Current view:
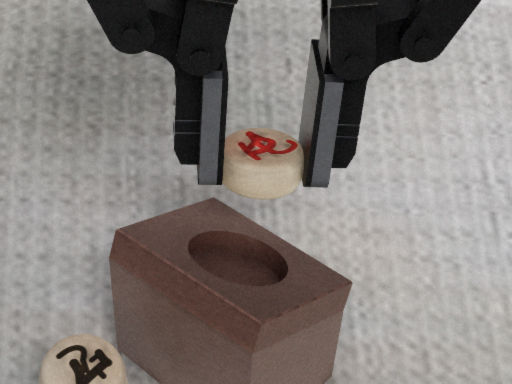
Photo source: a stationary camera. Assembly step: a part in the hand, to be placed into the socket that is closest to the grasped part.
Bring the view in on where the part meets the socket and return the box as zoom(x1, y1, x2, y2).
zoom(130, 90, 340, 300)
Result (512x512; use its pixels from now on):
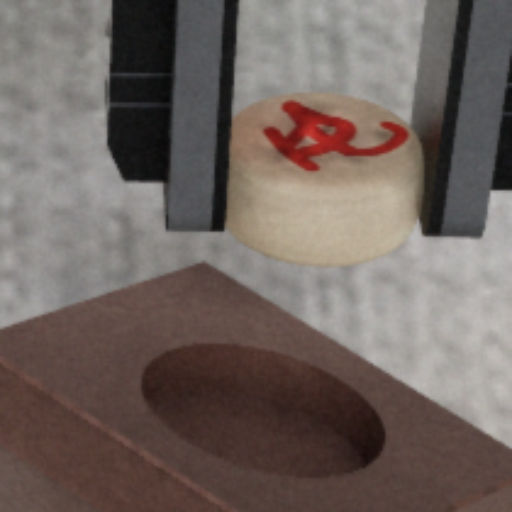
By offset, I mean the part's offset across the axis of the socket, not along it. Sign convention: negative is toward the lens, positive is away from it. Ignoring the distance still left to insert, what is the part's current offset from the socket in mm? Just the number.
2.9
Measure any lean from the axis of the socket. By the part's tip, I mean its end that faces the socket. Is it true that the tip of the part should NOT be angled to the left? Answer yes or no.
no
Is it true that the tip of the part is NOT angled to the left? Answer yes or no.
yes
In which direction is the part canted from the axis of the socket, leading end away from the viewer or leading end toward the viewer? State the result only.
Away
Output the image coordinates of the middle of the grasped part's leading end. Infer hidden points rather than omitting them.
x=316, y=218
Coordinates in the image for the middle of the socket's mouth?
x=263, y=408
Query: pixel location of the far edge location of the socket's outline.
x=279, y=353
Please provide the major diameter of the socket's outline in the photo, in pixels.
252 px
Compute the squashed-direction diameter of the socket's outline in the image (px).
118 px
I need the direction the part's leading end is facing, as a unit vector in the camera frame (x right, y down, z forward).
[-0.07, 0.84, 0.53]
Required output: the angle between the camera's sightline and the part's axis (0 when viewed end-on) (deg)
58°
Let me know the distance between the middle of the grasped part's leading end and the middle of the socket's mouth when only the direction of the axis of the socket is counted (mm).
24.8 mm
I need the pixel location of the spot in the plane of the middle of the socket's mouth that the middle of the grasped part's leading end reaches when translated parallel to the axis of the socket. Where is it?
x=264, y=397
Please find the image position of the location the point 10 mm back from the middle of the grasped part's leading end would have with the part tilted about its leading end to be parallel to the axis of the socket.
x=337, y=144
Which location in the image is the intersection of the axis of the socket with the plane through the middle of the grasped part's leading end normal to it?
x=315, y=229
